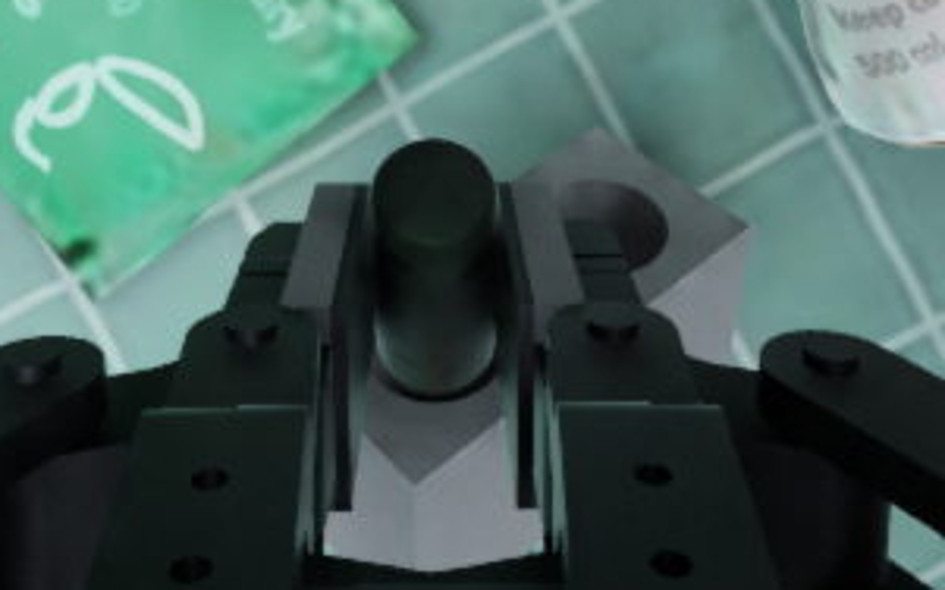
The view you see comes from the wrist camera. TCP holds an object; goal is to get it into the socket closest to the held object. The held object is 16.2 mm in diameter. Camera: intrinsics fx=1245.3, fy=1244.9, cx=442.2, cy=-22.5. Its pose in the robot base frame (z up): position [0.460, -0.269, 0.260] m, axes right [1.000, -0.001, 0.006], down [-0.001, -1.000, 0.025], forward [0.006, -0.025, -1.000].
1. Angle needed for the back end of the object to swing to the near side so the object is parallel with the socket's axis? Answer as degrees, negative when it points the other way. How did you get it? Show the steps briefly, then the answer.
If it were straight, the object would be seen about 41° from end-on
It's seen about 22° from end-on
Its back end leans 41 - 22 = 19° to the near side, so its leading end points to the far side
=> -19
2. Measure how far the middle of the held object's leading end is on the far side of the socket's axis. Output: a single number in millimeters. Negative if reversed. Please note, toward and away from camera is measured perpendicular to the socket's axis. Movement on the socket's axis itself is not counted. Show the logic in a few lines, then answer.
Leading end at (435, 335), socket at (435, 341)
Gap along the axis ≈ 13.2 mm
Pushed straight in, it lands at (436, 398)
Its miss has a component of 56.4 px to the near side
Scale that way ≈ 5.56 px/mm
Offset = 56.4 / 5.56 = 10.1 mm
=> -10.1
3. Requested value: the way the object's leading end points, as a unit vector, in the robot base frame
[0.01, -0.63, -0.78]
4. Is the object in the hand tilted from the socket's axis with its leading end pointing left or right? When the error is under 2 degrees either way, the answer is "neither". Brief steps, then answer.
Leading end at (435, 335)
30 mm back along its center line: (433, 237)
If it were straight, that would be at (434, 171)
The difference has a component of 1.2 px left
At about 8.29 px/mm, that's 1.2 / 8.29 = 0.1 mm
Its back end leans asin(0.1 / 30) = 0° that way
=> neither
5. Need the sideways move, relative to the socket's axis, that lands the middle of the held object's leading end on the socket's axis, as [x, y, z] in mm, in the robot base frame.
[-0.2, 5.4, -8.6]
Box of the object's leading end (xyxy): [376, 279, 495, 394]
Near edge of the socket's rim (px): (435, 403)
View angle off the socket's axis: 40 degrees
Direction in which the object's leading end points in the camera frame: [0.00, 0.61, 0.79]
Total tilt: 19 degrees
